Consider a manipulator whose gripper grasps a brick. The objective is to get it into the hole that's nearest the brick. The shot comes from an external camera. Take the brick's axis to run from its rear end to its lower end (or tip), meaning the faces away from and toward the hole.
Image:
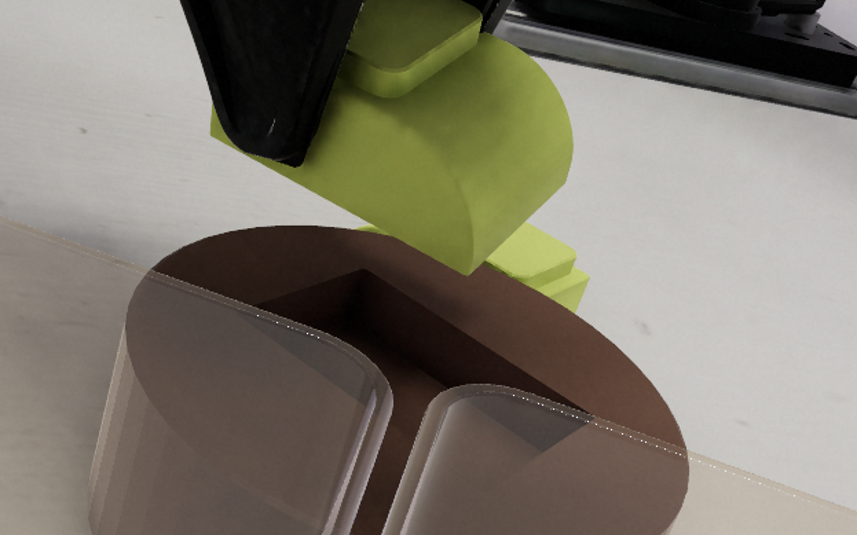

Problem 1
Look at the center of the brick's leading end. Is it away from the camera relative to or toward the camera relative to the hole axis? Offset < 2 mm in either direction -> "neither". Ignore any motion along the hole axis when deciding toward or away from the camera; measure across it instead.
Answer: away
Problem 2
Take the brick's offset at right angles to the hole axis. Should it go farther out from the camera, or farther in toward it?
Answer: Farther in toward the camera, 16.0 mm.
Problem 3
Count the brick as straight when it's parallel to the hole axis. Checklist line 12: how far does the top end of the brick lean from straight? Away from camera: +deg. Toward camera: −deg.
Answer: -14°
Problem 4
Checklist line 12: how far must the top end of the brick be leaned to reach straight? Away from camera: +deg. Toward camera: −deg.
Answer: 14°
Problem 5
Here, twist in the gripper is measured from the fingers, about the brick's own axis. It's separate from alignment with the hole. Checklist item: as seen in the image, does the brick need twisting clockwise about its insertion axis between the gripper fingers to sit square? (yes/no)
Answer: Yes
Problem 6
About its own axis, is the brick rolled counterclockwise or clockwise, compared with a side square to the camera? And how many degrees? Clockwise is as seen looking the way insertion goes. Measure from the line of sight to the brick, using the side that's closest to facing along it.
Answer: 27 degrees clockwise
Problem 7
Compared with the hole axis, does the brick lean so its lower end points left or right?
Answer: right
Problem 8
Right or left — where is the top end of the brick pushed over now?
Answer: It is pushed over to the left.
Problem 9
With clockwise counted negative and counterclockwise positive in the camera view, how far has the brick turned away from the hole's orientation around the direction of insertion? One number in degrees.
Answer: +8°
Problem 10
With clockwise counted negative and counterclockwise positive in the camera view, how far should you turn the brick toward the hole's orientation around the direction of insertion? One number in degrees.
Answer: -8°
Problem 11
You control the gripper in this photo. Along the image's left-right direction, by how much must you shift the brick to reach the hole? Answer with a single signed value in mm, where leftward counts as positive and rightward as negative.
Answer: -14.1 mm
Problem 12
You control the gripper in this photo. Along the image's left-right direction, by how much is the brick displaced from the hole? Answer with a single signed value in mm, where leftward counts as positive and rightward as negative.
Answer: +14.1 mm
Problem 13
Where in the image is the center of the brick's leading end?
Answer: (390, 159)
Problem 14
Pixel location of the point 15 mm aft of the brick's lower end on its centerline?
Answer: (405, 79)
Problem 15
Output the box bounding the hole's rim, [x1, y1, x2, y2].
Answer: [233, 268, 596, 491]
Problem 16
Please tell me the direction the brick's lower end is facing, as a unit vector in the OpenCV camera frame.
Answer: [-0.17, 0.77, 0.62]
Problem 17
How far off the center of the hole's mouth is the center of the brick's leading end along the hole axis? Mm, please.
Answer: 24.8 mm
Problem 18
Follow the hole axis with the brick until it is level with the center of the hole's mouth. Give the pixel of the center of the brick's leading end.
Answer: (348, 291)
